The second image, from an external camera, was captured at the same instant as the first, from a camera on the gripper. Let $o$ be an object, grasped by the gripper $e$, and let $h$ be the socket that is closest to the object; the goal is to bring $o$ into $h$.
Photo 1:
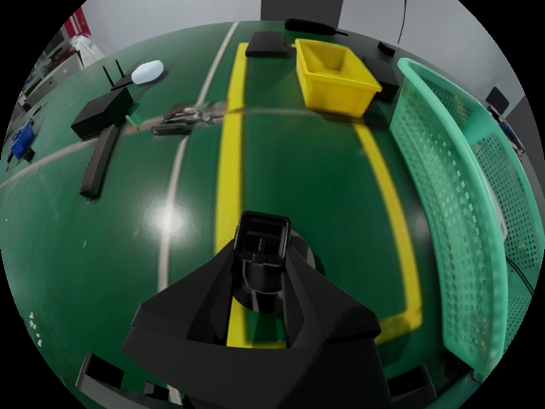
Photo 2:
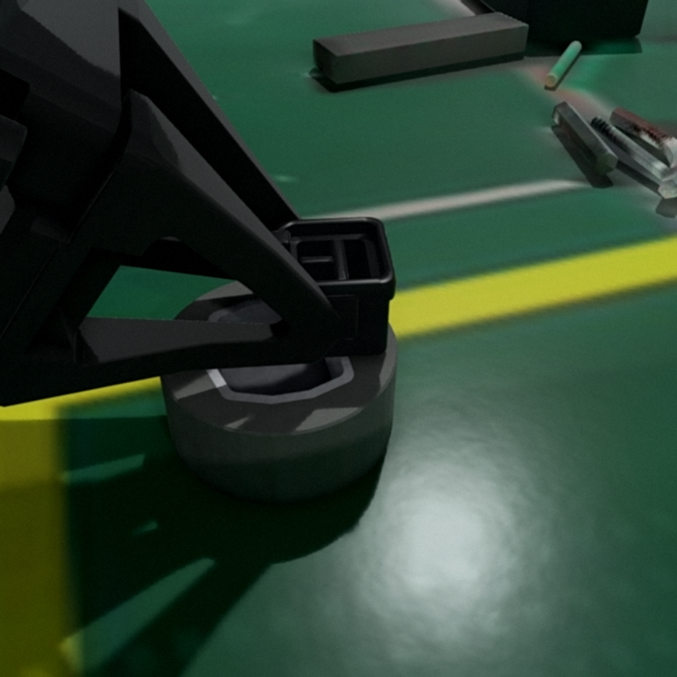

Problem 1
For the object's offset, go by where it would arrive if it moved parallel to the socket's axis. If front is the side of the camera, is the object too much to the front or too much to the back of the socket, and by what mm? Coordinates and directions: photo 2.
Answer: Too much to the back, 7.4 mm.
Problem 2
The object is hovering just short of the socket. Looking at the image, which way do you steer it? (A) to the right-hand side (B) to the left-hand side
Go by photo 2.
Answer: B
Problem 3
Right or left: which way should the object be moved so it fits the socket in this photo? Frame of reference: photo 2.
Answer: left
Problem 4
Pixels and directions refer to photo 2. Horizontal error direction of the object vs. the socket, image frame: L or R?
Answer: R
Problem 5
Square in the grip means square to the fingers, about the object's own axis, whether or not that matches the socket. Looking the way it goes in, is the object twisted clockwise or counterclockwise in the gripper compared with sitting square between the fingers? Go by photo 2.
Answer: It's twisted clockwise in the gripper.
